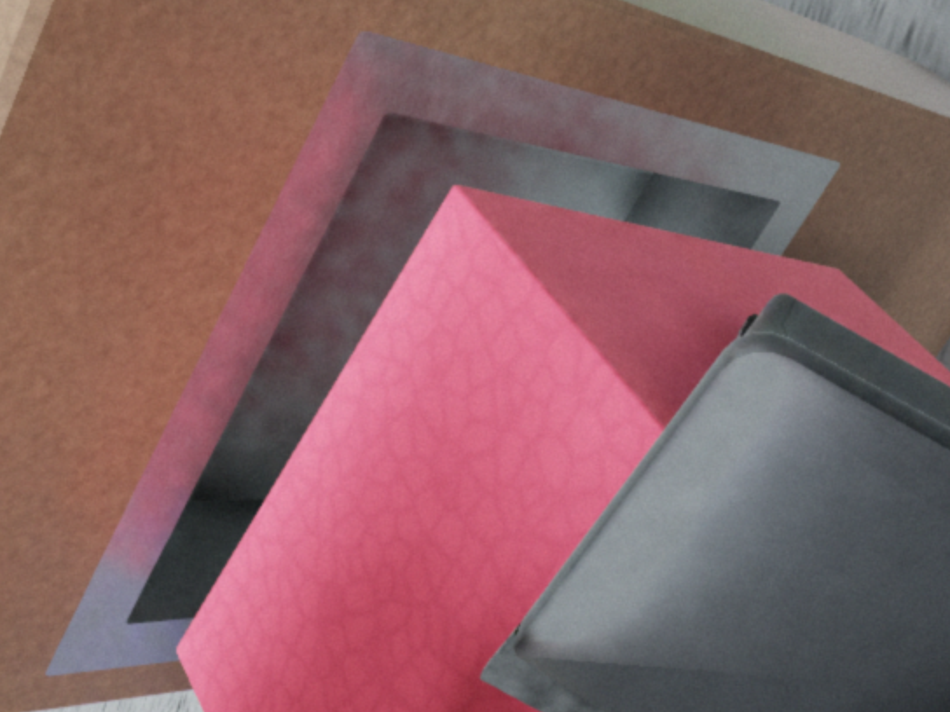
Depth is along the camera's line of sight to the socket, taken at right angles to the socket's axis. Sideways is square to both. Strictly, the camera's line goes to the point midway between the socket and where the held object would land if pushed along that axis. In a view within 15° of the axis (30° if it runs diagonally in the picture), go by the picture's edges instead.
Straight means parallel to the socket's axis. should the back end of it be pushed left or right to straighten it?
right

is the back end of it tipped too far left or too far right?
left

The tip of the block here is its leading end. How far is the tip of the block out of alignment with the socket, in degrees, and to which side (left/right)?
4 degrees, right
